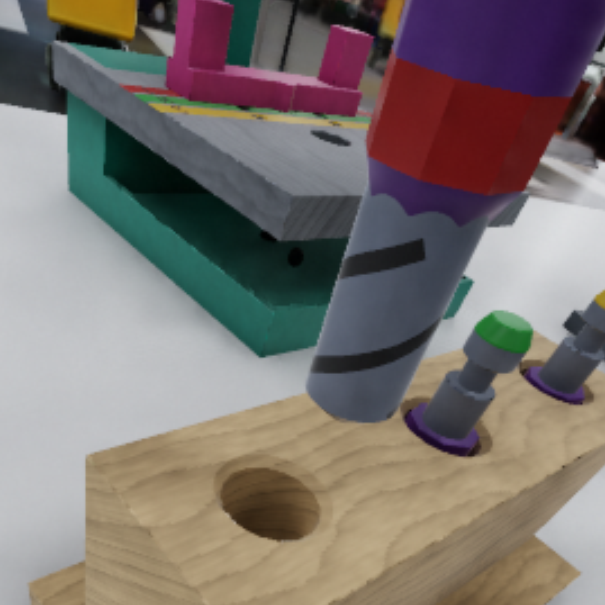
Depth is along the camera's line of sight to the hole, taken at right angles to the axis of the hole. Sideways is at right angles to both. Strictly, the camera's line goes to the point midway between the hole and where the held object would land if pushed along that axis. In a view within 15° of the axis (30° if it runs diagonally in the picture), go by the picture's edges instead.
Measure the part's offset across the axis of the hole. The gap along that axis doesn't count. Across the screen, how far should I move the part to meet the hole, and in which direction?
4.5 mm to the left
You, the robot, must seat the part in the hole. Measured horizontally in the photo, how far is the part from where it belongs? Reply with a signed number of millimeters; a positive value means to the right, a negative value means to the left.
+4.5 mm
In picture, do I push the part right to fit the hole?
No
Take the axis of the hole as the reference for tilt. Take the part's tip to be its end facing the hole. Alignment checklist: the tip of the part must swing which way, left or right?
left
